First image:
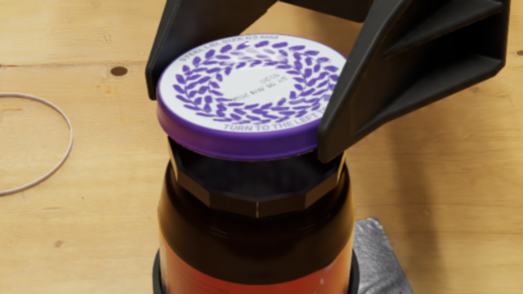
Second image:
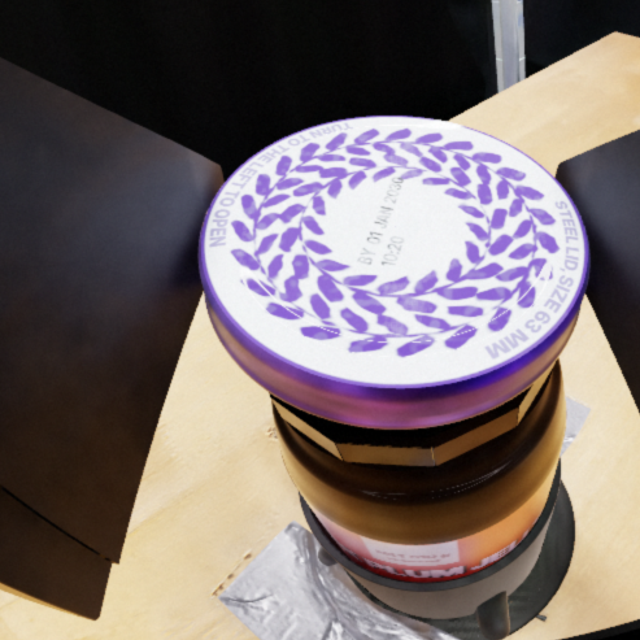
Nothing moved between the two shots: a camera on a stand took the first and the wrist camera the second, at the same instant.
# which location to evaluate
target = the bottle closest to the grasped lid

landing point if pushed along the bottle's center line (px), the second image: [403, 311]
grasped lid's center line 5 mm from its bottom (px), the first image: [257, 90]
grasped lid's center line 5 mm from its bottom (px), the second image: [394, 234]
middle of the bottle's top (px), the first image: [257, 138]
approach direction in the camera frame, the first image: [-0.02, 0.74, 0.68]
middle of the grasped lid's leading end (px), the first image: [258, 104]
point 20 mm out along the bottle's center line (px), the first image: [259, 92]
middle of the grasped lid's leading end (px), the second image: [393, 254]
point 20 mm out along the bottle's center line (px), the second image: [389, 232]
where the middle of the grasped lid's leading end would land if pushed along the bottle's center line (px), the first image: [257, 137]
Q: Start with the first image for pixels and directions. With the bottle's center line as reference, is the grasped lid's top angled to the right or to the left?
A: left
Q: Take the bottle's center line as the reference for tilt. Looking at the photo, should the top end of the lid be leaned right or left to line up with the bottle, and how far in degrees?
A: Right, 4°
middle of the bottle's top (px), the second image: [403, 311]
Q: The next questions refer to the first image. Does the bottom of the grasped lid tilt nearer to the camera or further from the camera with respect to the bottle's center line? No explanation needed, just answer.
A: nearer
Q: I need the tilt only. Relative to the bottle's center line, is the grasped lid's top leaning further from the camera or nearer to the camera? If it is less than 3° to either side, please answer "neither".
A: further
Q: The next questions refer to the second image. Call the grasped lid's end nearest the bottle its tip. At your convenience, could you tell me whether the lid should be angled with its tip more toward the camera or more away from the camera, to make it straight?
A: Toward
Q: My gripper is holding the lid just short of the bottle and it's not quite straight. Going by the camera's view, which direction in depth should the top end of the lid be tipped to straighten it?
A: Away from the camera
